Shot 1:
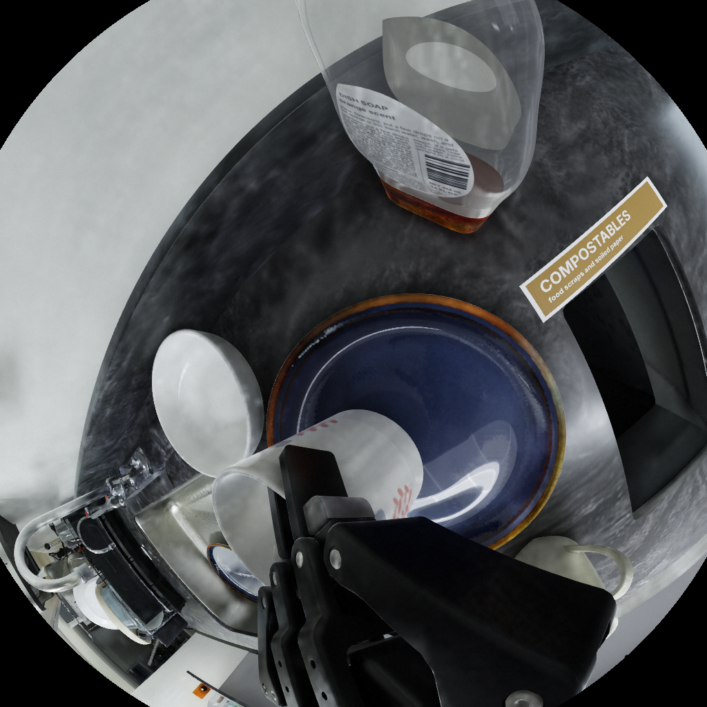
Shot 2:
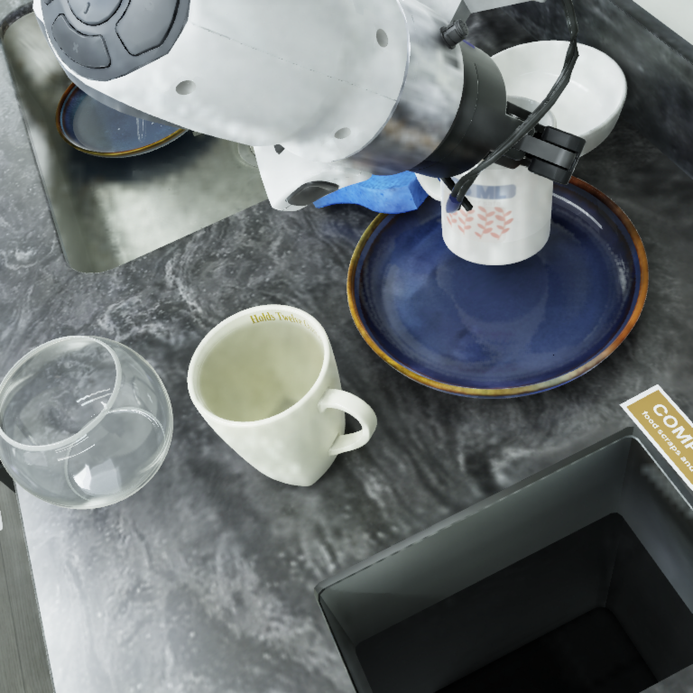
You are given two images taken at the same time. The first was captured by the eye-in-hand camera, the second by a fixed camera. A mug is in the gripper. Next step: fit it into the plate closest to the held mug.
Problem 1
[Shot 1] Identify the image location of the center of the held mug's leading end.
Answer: (366, 465)
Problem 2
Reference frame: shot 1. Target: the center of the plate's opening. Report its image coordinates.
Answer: (407, 461)
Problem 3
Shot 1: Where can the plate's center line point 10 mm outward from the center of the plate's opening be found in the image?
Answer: (405, 468)
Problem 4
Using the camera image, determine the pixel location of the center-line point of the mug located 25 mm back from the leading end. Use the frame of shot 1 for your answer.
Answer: (347, 482)
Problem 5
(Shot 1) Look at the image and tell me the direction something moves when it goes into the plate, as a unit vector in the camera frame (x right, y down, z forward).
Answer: [0.31, -0.13, 0.94]
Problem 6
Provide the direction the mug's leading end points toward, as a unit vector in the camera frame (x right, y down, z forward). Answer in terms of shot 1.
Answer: [0.48, -0.09, 0.87]
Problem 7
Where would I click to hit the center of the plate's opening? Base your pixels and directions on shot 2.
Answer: (492, 269)
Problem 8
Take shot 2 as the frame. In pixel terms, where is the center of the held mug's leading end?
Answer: (495, 232)
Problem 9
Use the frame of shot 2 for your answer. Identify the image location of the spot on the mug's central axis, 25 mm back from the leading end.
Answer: (495, 206)
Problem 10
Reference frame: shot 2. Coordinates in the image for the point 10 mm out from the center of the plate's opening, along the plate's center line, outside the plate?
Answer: (491, 260)
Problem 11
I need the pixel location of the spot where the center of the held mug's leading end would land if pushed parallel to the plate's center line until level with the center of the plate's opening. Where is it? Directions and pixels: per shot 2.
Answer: (496, 243)
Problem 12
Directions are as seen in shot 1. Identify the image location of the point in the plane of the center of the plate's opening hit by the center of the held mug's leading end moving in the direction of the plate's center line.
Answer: (370, 457)
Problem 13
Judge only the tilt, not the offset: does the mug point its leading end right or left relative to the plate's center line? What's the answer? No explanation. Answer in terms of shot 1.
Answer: right
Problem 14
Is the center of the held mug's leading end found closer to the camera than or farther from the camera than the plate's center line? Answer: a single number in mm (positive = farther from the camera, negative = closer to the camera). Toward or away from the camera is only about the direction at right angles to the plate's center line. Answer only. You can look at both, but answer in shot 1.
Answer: 8.2
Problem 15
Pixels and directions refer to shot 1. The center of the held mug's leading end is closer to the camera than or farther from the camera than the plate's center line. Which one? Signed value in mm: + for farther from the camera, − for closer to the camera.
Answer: 8.2
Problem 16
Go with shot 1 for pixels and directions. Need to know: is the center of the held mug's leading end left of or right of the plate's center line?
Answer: left
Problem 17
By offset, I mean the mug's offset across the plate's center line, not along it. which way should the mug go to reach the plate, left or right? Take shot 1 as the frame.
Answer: right
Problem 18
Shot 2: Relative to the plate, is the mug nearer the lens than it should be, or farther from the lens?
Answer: Farther
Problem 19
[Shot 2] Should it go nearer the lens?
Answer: Yes
